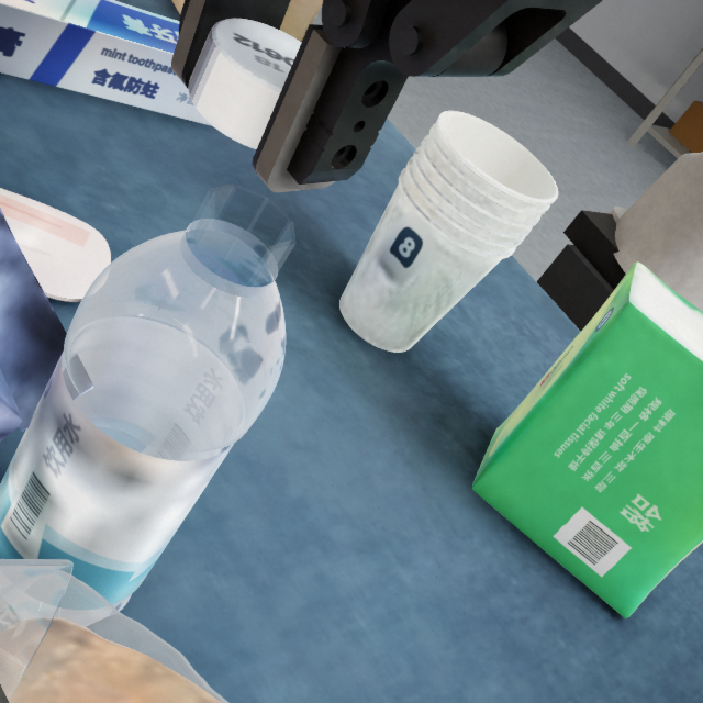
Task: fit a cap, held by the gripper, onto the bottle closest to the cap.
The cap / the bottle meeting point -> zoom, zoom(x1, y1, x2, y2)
zoom(50, 0, 440, 390)
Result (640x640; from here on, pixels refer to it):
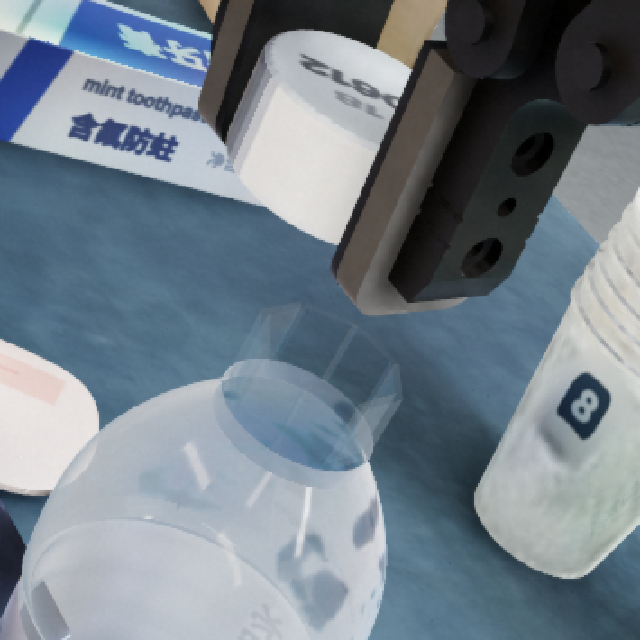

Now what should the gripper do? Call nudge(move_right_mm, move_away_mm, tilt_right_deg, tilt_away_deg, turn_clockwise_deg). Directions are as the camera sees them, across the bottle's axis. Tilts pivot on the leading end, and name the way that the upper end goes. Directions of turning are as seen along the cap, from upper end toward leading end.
nudge(12.2, 6.3, 2, 2, 0)
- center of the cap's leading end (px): (326, 189)
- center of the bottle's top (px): (333, 353)
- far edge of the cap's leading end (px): (350, 150)
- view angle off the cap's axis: 64 degrees
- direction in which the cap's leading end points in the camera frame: [-0.45, 0.68, 0.58]
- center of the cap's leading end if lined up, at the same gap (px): (410, 218)
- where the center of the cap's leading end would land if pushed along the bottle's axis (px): (251, 331)
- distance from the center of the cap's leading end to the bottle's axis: 14 mm
